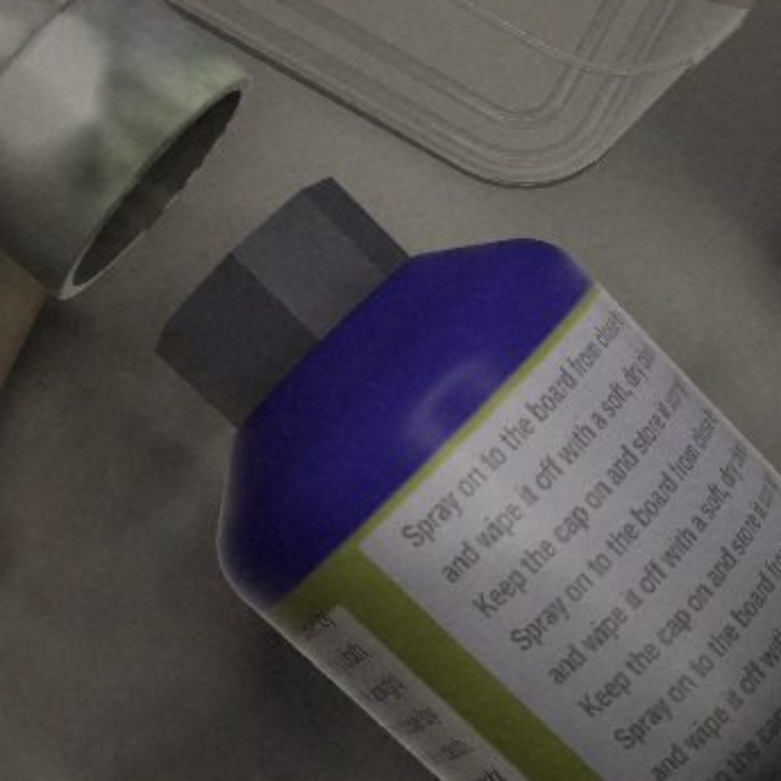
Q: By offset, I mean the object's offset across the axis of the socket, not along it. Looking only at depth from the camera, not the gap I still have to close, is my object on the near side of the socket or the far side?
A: It's on the near side.
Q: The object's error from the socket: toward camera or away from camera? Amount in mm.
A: Toward camera, 5.8 mm.
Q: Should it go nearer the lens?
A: No
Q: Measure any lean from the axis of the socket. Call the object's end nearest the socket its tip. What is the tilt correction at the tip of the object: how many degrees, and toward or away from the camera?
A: 4° toward the camera
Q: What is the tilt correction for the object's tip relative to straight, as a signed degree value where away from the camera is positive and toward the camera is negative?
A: -4°
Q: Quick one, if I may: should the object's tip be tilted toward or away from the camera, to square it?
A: Toward
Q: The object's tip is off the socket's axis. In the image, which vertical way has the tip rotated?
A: Up
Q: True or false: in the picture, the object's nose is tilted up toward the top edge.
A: True
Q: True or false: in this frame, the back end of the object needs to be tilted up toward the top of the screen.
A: True
